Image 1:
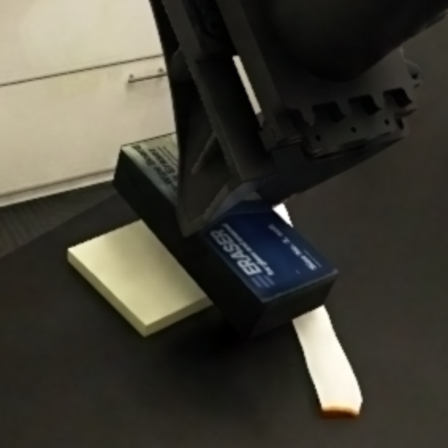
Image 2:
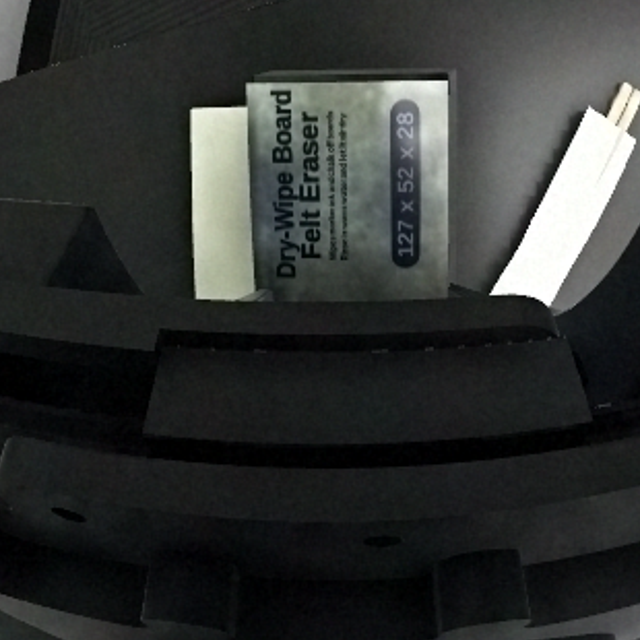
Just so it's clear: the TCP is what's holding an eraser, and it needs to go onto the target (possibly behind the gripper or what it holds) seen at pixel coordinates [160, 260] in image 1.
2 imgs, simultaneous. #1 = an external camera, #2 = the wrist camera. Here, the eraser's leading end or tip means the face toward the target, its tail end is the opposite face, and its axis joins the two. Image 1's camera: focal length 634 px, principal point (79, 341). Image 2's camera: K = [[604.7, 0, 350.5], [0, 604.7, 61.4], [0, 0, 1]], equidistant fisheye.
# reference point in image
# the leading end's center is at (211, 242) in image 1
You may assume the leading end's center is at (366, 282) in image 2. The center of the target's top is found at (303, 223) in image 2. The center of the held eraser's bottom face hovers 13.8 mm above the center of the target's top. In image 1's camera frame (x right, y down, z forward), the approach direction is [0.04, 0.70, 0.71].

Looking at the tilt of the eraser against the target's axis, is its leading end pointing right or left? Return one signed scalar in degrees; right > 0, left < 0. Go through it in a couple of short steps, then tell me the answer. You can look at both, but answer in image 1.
Leading end at (211, 242)
20 mm back along its center line: (221, 215)
If it were straight, that would be at (215, 212)
The difference has a component of 6.5 px right
At about 1.91 px/mm, that's 6.5 / 1.91 = 3.4 mm
Its tail end leans asin(3.4 / 20) = 10° that way, so its leading end points left
=> -10
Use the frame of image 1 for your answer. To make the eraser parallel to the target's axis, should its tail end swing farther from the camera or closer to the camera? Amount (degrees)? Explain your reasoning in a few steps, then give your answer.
If it were straight, the eraser would be seen about 54° from end-on
It's seen about 50° from end-on
Its tail end leans 54 - 50 = 4° closer to the camera, so its leading end points farther from the camera
=> 4 degrees farther
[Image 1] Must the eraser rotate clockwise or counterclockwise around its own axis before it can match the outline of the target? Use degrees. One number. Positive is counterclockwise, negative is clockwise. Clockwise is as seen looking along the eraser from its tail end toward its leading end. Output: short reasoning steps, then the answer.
Across its leading end, its midline runs from (148, 174) to (285, 324)
Matched to the target, that would run from (146, 175) to (288, 322)
So it's rolled about 2° clockwise
=> 2
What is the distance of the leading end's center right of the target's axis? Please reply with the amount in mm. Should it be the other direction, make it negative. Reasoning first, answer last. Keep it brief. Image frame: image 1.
Leading end at (211, 242), target at (160, 260)
Gap along the axis ≈ 13.8 mm
Pushed straight on, it lands at (208, 262)
Its miss has a component of 48.4 px right
Scale that way ≈ 1.76 px/mm
Offset = 48.4 / 1.76 = 27.5 mm
=> 27.5
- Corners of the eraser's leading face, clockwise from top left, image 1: (111, 185), (184, 164), (323, 307), (244, 341)
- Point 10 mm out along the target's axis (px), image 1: (161, 245)
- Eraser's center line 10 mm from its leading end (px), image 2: (365, 293)
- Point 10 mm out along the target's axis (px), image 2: (297, 225)
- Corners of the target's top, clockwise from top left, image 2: (190, 107), (418, 97), (427, 339), (196, 335)
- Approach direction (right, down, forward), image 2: [0.12, 0.19, 0.98]
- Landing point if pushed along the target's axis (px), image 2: (370, 274)
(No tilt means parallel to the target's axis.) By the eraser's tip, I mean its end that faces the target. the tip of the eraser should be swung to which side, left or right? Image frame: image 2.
right
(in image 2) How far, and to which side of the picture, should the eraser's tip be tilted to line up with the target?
4° to the right
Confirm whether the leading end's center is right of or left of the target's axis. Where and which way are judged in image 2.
Right
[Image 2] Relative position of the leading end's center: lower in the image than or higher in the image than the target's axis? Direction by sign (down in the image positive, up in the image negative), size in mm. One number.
16.6
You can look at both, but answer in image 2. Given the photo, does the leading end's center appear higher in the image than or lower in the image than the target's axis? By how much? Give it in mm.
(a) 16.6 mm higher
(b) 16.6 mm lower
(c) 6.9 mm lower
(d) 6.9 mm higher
b
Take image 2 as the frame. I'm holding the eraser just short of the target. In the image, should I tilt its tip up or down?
Down
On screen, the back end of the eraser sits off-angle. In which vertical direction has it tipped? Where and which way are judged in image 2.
Down
